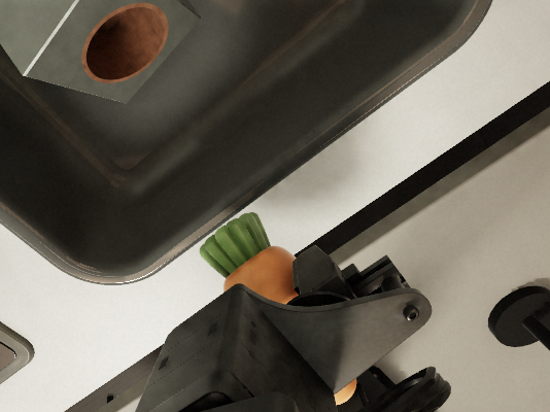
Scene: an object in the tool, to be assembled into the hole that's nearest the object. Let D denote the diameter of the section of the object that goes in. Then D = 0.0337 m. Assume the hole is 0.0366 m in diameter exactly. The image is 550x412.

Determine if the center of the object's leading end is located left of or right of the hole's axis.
left
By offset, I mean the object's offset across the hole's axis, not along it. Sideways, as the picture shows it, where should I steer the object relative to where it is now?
Further right
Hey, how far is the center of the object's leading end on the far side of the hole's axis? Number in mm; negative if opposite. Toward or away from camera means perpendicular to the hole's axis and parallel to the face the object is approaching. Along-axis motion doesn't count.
+21.1
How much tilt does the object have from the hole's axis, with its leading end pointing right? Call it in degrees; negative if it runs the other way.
0
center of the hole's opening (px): (127, 46)
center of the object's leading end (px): (222, 226)
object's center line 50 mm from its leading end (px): (288, 318)
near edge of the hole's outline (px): (109, 18)
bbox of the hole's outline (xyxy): [86, 7, 164, 79]
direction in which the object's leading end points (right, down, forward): [-0.58, -0.81, 0.10]
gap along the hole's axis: 81.0 mm
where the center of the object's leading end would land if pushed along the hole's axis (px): (121, 87)
